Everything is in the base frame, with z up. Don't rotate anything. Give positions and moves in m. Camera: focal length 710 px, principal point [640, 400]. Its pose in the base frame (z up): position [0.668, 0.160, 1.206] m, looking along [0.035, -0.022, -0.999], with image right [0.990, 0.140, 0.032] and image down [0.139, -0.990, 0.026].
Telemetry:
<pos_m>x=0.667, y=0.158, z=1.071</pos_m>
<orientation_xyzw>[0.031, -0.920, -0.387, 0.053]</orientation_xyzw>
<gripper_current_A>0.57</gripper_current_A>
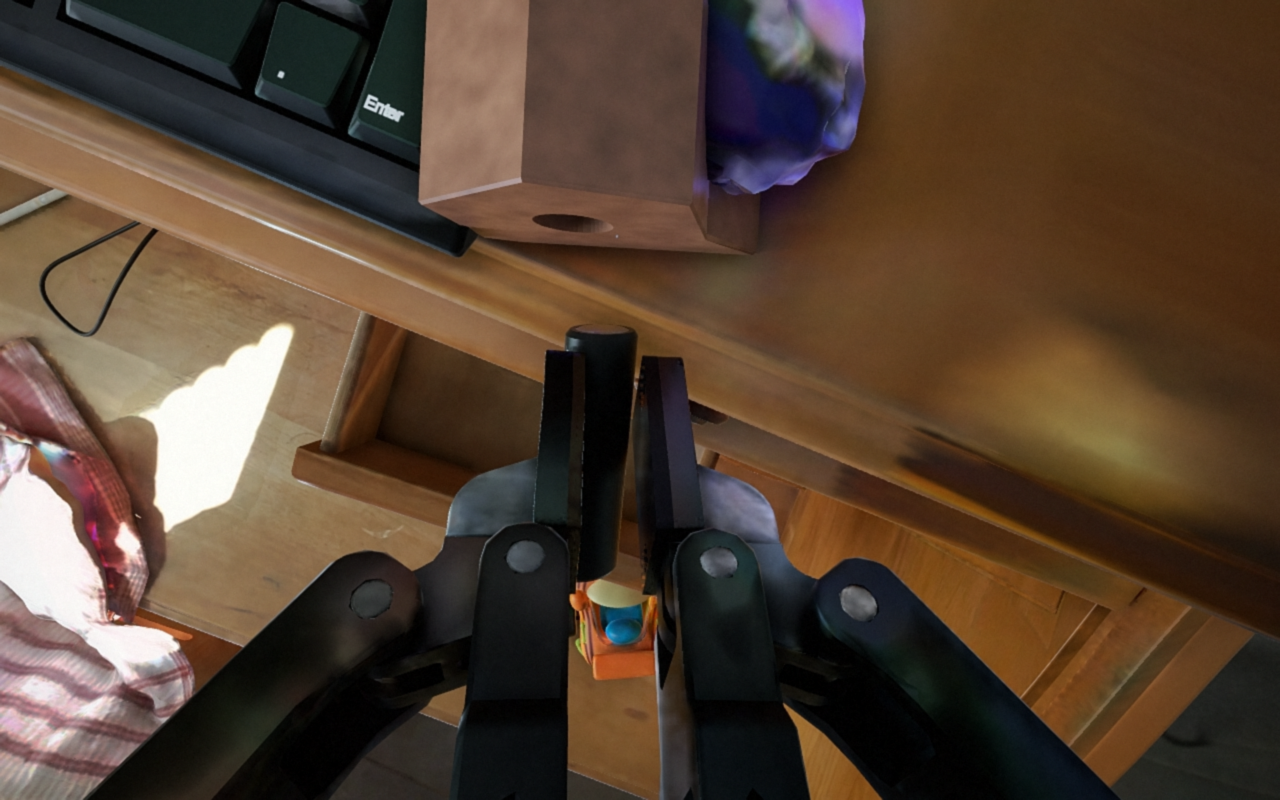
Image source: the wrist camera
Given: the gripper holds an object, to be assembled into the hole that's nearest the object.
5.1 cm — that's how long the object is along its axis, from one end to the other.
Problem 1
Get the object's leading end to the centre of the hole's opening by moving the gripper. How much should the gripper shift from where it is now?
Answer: x=-0.008, y=0.019, z=-0.002
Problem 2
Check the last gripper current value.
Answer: 0.57 A
